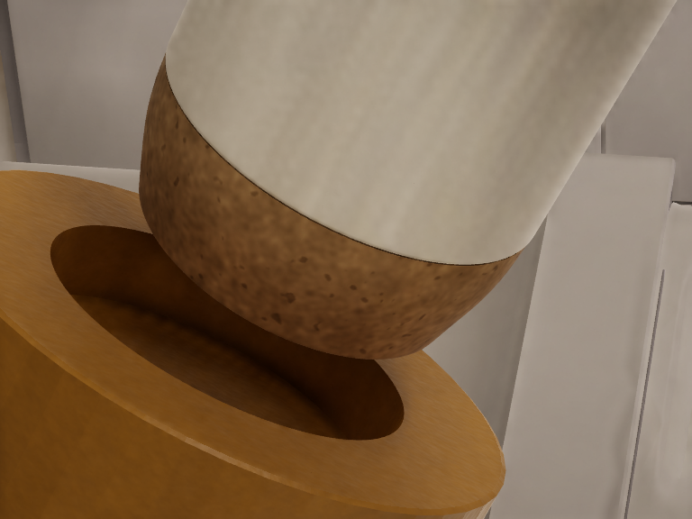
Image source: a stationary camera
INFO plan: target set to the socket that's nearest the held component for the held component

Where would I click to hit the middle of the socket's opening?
(230, 328)
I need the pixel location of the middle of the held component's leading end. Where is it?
(292, 248)
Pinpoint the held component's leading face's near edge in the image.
(252, 326)
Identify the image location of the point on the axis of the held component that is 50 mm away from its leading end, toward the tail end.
(393, 65)
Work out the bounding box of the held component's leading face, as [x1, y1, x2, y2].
[137, 145, 443, 362]
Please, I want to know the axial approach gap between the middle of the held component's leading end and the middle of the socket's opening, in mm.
19.1 mm
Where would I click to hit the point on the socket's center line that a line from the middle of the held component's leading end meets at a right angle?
(269, 253)
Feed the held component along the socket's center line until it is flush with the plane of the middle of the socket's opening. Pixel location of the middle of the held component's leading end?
(254, 322)
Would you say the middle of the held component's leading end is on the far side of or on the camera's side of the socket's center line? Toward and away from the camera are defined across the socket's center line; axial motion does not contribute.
Far side
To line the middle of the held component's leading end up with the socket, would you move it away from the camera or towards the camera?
Towards
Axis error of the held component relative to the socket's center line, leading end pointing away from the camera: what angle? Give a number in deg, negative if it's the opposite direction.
12
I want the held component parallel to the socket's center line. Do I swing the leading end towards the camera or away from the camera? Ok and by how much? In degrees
Towards, 12°
